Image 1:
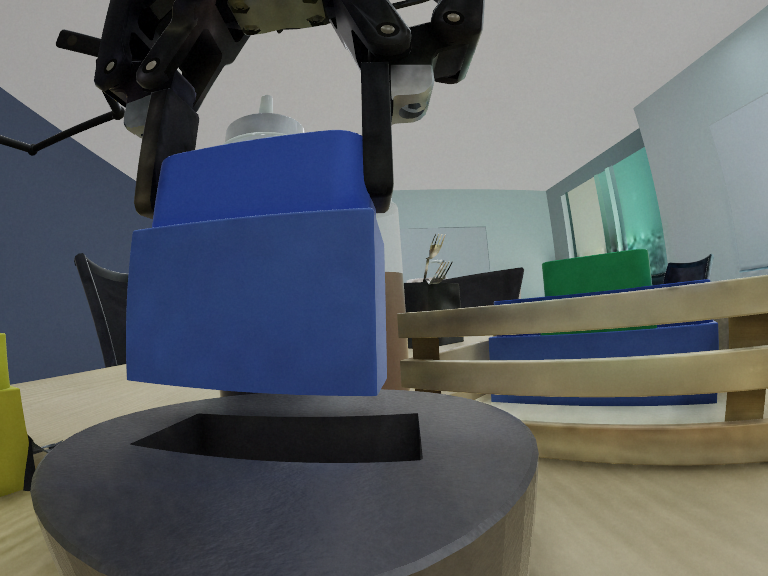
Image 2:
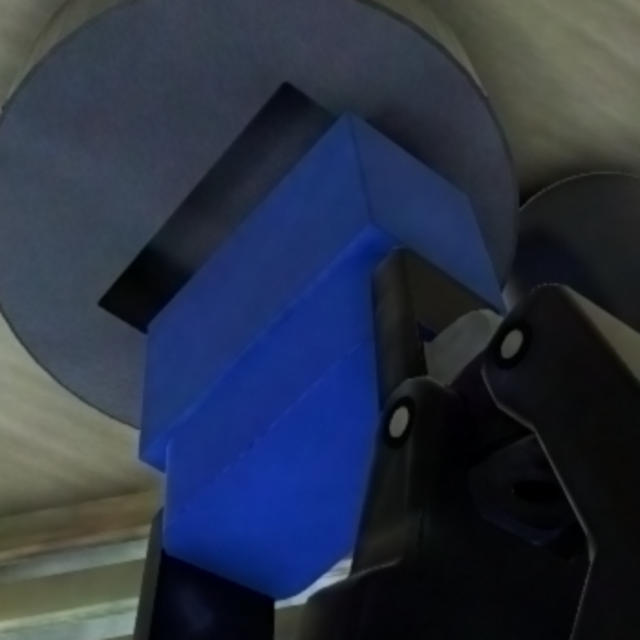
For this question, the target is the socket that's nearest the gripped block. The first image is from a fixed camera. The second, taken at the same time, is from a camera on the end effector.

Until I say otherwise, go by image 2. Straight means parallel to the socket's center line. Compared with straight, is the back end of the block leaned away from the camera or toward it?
Away from the camera
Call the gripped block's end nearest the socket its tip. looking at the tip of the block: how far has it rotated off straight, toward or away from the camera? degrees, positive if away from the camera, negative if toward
-4°
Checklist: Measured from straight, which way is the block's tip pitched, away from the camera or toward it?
The tip is pitched 4° toward the camera.
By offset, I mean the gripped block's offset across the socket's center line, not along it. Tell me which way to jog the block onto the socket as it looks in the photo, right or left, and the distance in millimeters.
Left, 10 millimeters
